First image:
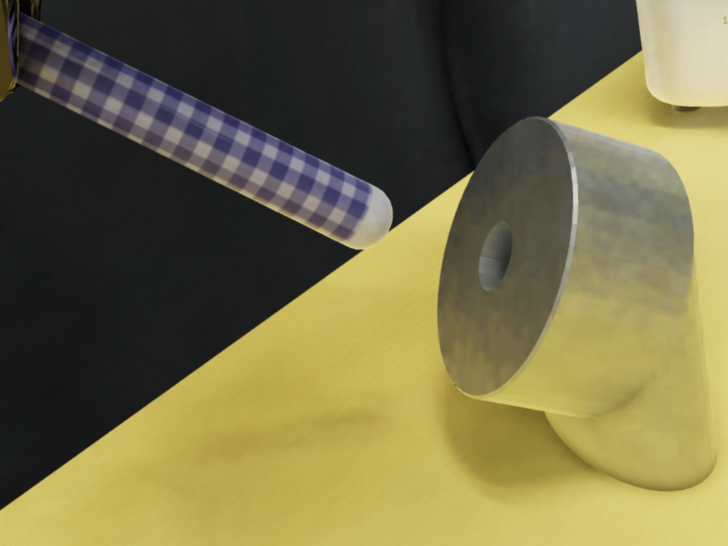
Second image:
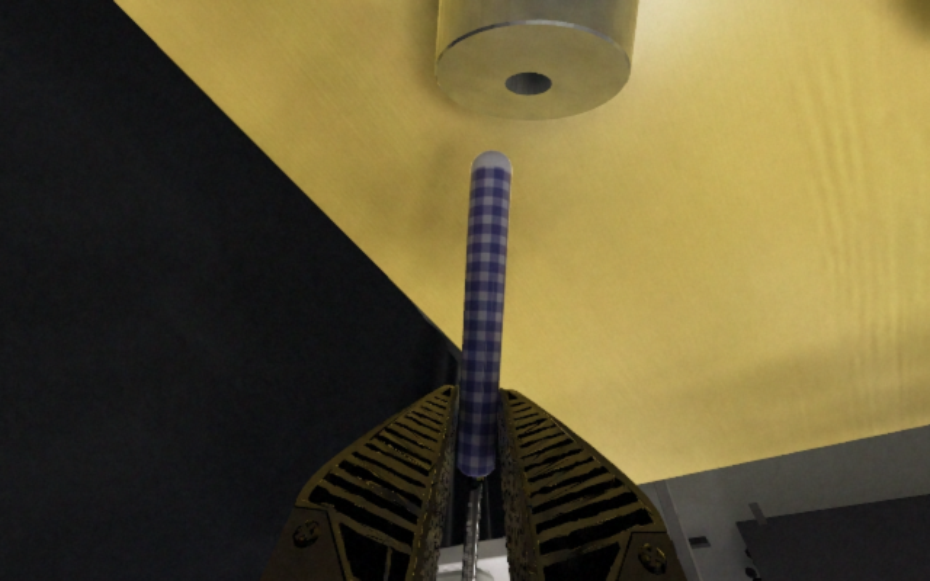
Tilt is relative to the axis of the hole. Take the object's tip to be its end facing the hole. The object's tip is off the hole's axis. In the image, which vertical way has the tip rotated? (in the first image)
Down
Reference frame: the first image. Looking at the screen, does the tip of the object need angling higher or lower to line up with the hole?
Higher
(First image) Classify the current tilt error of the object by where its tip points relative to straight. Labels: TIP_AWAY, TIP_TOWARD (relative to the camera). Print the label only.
TIP_AWAY
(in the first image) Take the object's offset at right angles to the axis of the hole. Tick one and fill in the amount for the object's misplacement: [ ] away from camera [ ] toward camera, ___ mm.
Away from camera, 9.7 mm
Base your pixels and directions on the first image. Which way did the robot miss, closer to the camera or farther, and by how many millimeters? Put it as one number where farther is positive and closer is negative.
+9.7 mm
